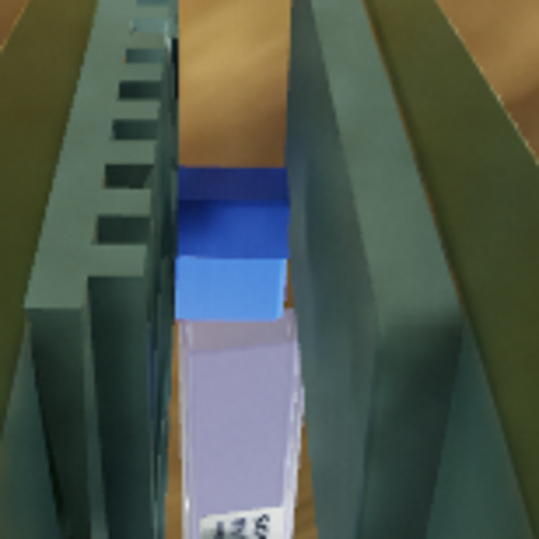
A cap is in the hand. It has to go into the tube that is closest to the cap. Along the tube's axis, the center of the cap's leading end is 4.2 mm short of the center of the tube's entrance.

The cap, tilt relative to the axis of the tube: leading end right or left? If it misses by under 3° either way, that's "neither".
neither

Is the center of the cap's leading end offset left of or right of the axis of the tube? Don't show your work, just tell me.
Left

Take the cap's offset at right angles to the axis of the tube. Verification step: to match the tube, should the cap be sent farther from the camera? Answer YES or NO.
YES

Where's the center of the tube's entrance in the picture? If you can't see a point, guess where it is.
(243, 331)

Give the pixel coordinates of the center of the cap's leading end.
(225, 307)

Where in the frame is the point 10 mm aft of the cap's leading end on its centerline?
(226, 211)

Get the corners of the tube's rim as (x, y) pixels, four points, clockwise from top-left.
(184, 323), (292, 310), (302, 339), (191, 352)

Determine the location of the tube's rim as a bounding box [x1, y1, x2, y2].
[184, 310, 302, 352]

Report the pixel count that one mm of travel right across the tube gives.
11.8

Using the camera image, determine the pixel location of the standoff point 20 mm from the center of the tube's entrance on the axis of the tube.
(247, 131)

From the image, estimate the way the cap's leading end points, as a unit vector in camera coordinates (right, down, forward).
[-0.02, 0.83, 0.56]

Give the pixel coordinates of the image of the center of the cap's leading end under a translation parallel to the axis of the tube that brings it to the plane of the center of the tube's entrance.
(224, 344)

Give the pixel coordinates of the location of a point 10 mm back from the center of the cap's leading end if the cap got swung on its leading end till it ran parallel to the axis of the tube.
(226, 207)
